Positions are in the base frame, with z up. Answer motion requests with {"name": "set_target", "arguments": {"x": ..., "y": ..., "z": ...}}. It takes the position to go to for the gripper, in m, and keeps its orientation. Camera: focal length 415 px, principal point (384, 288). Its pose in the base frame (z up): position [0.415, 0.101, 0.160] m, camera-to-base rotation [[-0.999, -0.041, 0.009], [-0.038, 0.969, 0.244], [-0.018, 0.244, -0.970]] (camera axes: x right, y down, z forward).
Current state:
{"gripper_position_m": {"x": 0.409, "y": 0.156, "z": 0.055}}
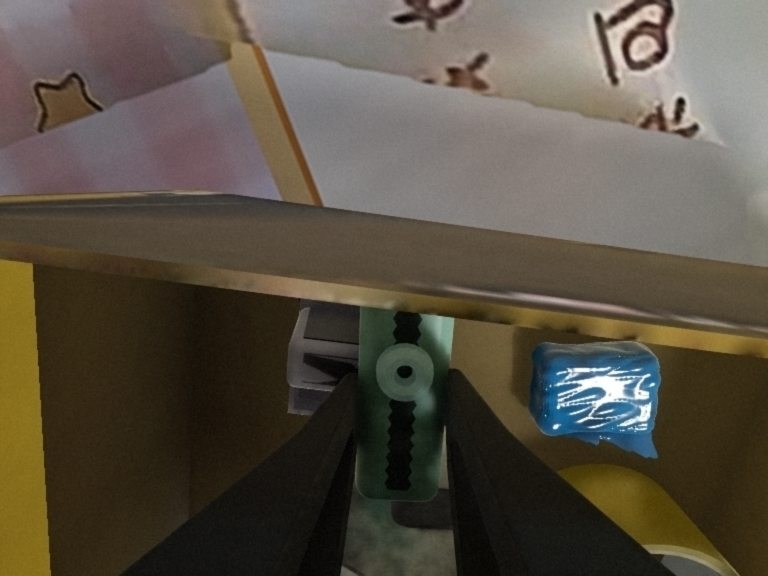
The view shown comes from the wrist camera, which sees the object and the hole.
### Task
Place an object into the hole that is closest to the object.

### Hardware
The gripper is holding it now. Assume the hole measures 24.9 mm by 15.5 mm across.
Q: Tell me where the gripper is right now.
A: {"x": 0.409, "y": 0.156, "z": 0.055}
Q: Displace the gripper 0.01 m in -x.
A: {"name": "set_target", "arguments": {"x": 0.399, "y": 0.156, "z": 0.055}}
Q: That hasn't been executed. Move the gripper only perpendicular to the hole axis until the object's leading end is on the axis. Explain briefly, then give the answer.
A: Now at {"x": 0.409, "y": 0.156, "z": 0.055}
Move by {"x": -0.011, "y": 0.000, "z": 0.005}
x: 0.409 - 0.011 = 0.398
y: 0.156 + 0.000 = 0.156
z: 0.055 + 0.005 = 0.060
Answer: {"name": "set_target", "arguments": {"x": 0.398, "y": 0.156, "z": 0.060}}
